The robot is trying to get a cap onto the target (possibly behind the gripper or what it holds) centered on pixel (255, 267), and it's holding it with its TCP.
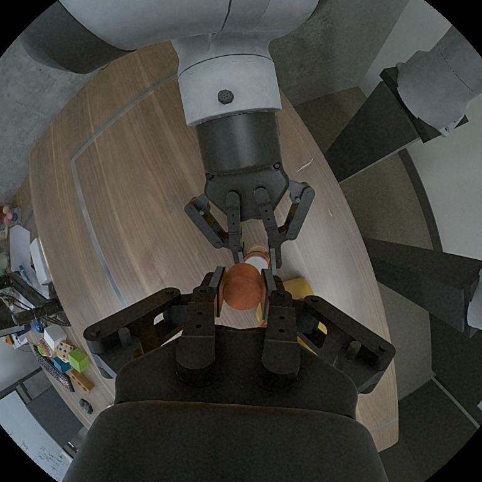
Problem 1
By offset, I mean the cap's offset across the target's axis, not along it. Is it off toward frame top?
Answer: No

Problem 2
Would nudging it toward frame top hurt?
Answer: No

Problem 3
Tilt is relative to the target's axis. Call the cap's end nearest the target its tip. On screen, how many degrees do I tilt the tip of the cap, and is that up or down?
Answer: 10°, down

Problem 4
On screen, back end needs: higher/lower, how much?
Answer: Higher, 10°

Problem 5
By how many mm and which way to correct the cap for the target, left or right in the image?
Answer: 7 mm right

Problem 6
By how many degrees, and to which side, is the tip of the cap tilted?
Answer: 6° to the left

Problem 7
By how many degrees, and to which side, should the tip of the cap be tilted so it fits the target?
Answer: 6° to the right

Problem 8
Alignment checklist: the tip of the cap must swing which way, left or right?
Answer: right
